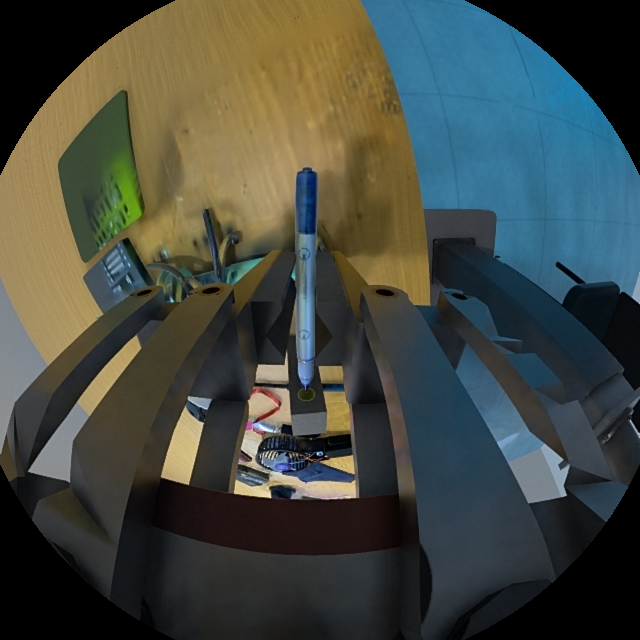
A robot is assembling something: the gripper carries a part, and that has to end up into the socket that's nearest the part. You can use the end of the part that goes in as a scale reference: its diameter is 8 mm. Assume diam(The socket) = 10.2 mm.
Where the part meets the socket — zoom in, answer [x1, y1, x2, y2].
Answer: [270, 340, 370, 440]
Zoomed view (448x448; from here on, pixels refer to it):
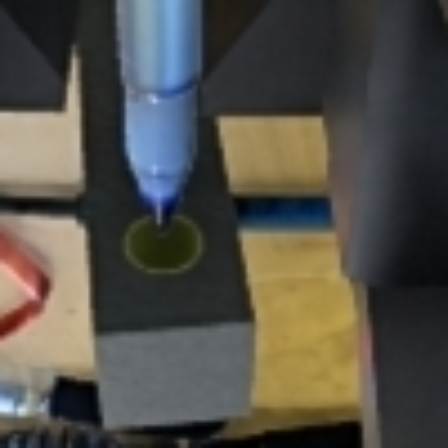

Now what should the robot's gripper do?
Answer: Swing the part's rear end 5.6° toward the camera, pivoting on its leading end. Then slide it straight in.
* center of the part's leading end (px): [162, 236]
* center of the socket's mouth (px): [163, 243]
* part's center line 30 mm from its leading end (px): [161, 63]
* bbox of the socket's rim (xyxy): [127, 216, 199, 271]
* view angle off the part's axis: 45.8°
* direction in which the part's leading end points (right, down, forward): [-0.03, 0.89, 0.45]
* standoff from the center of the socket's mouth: 2 mm
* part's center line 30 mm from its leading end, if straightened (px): [158, 77]
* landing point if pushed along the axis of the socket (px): [163, 243]
